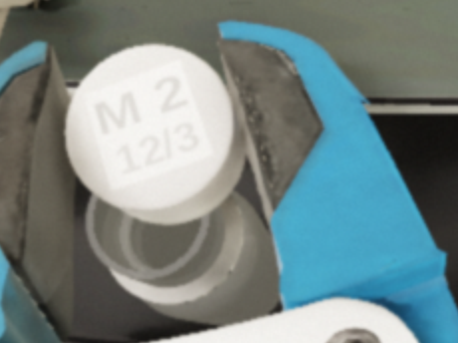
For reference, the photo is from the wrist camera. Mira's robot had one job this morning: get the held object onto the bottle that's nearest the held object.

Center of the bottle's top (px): (146, 216)
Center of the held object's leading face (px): (168, 147)
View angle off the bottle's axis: 20°
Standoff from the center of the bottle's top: 8.1 mm
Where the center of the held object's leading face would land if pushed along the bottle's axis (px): (175, 156)
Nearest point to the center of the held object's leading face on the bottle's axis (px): (137, 210)
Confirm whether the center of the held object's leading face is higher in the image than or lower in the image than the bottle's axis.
Higher
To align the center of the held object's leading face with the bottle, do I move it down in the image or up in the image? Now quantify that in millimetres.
Down, 16.6 mm
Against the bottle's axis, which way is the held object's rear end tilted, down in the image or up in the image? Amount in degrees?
Down, 7°
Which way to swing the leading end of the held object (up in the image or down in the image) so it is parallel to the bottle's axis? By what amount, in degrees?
Down, 7°
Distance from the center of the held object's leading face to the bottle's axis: 18.8 mm
